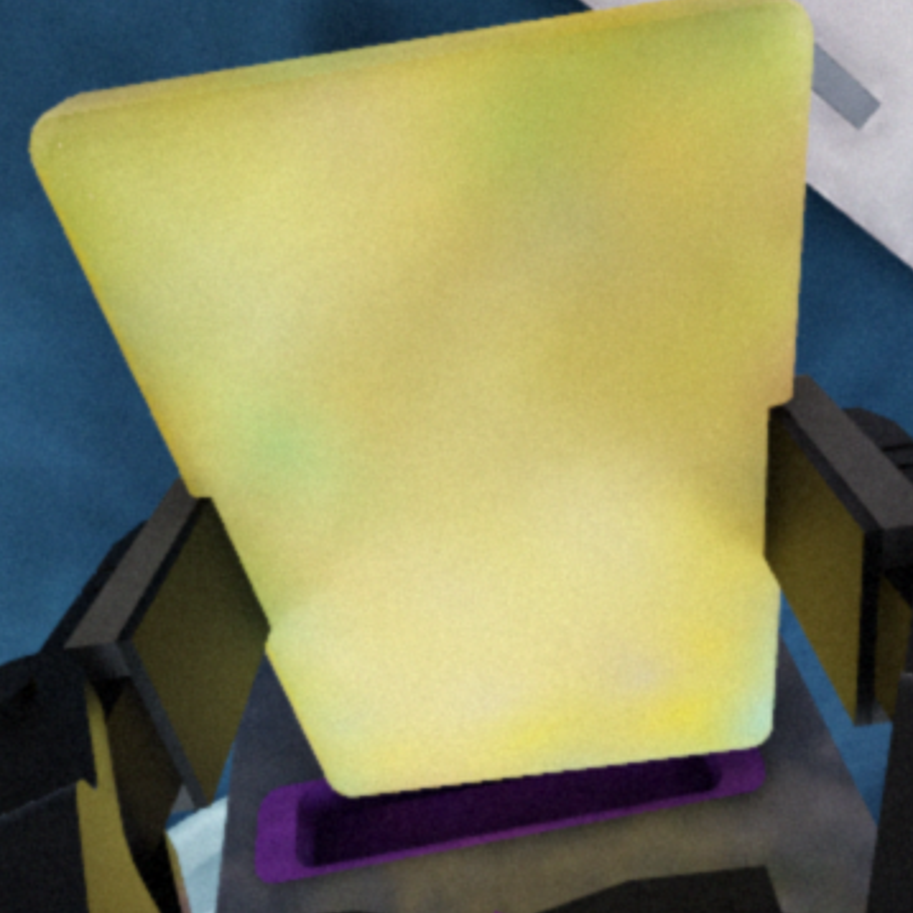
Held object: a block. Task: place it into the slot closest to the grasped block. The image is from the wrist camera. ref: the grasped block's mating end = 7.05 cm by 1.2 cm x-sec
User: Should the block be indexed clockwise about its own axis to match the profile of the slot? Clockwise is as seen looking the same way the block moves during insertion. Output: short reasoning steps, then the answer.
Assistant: Across its leading end, its midline runs from [342, 774] to [756, 723]
Matched to the slot, that would run from [341, 788] to [751, 709]
So it's rolled about 5° clockwise
Answer: No
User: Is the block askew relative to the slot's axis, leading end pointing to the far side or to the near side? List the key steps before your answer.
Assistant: If it were straight, the block would be seen about 31° from end-on
It's seen about 36° from end-on
Its back end leans 36 - 31 = 5° to the far side, so its leading end points to the near side
Answer: Near side
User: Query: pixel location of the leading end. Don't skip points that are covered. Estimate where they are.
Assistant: [545, 749]
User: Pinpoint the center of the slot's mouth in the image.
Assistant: [503, 789]
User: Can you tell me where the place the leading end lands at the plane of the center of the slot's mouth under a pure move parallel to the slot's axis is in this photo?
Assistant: [551, 780]
